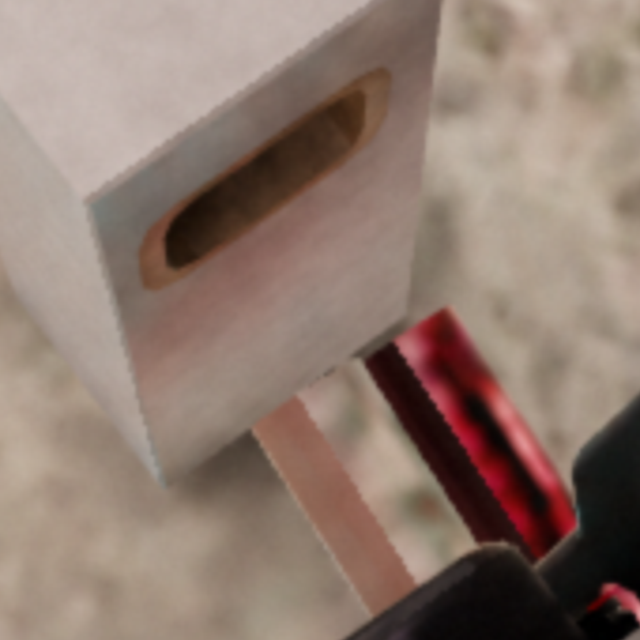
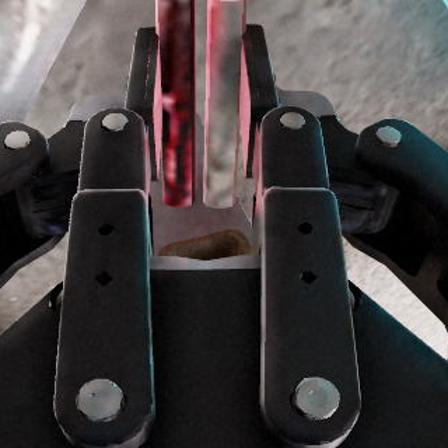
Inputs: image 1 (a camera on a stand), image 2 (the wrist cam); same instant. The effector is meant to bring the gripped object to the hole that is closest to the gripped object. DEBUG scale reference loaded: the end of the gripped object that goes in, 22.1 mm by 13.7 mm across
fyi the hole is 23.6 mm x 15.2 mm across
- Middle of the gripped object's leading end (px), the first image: (349, 365)
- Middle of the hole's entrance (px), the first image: (266, 181)
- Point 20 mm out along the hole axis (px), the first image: (396, 344)
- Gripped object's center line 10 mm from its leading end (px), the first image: (405, 451)
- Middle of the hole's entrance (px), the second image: (207, 260)
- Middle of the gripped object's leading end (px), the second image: (199, 194)
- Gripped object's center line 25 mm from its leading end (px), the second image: (200, 123)
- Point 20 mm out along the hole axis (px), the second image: (208, 222)
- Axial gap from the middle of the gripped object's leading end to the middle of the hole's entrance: 15.6 mm
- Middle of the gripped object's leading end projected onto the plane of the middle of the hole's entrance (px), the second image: (199, 224)
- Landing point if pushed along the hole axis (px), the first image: (254, 245)
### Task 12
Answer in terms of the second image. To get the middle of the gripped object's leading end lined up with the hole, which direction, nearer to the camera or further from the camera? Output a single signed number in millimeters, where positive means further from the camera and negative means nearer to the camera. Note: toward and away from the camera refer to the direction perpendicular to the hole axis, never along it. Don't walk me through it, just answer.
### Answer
-14.0
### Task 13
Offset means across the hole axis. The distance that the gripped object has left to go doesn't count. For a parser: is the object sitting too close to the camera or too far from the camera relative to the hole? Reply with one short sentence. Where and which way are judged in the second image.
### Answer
It is too far from the camera.
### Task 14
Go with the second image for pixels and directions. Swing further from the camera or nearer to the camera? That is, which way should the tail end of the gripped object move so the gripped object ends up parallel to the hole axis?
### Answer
Nearer
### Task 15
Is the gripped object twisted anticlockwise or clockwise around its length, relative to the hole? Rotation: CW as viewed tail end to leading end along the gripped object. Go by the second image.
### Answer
Clockwise
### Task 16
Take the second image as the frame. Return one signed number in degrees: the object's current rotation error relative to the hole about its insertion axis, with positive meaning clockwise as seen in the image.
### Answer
18
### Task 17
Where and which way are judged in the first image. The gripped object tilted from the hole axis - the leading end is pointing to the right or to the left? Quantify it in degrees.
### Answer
Right, 6°
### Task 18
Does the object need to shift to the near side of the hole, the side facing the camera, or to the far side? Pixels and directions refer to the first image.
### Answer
near
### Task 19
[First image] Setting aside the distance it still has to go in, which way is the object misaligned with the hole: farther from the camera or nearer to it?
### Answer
Farther
